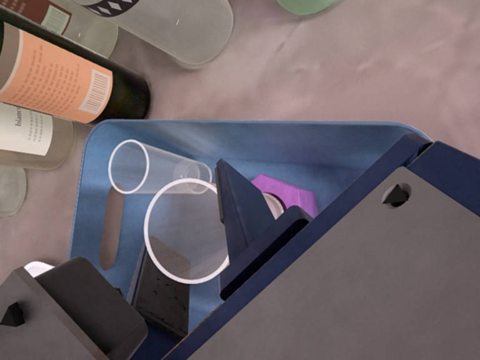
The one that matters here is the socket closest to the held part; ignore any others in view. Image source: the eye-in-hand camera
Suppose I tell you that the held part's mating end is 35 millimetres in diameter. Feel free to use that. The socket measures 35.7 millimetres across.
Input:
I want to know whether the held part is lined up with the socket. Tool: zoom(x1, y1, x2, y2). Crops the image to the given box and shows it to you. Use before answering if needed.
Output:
zoom(130, 100, 380, 350)
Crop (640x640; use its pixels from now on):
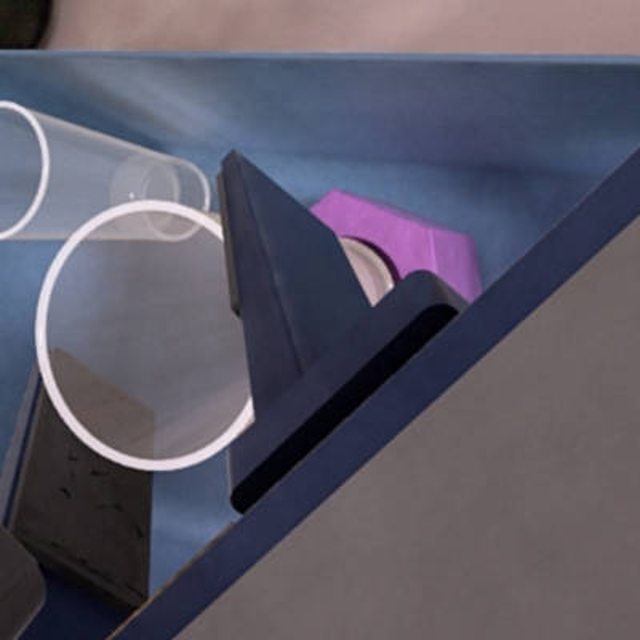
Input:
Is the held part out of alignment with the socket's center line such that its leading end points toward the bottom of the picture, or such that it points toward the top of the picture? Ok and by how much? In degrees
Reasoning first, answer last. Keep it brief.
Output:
Leading end at (336, 298)
50 mm back along its center line: (268, 311)
If it were straight, that would be at (245, 299)
The difference has a component of 12.0 px toward the bottom of the picture
At about 4.43 px/mm, that's 12.0 / 4.43 = 2.7 mm
Its back end leans asin(2.7 / 50) = 3° that way, so its leading end points toward the top of the picture
Final answer: 3° up
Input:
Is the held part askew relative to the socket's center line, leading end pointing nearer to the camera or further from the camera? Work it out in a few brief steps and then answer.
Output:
Leading end at (336, 298)
50 mm back along its center line: (268, 311)
If it were straight, that would be at (245, 299)
The difference has a component of 21.8 px nearer to the camera
At about 3.82 px/mm, that's 21.8 / 3.82 = 5.7 mm
Its back end leans asin(5.7 / 50) = 7° that way, so its leading end points further from the camera
Final answer: Further
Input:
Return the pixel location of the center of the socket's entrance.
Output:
(344, 298)
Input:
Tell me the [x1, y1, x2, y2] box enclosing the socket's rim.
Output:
[288, 236, 404, 362]
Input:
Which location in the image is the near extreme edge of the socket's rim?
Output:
(404, 298)
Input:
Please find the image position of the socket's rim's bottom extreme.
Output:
(345, 362)
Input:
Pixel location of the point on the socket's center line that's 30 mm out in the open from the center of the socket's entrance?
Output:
(296, 299)
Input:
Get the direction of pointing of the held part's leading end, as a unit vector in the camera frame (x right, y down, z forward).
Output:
[0.37, 0.04, 0.93]
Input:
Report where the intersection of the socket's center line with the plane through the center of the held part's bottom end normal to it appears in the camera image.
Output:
(337, 298)
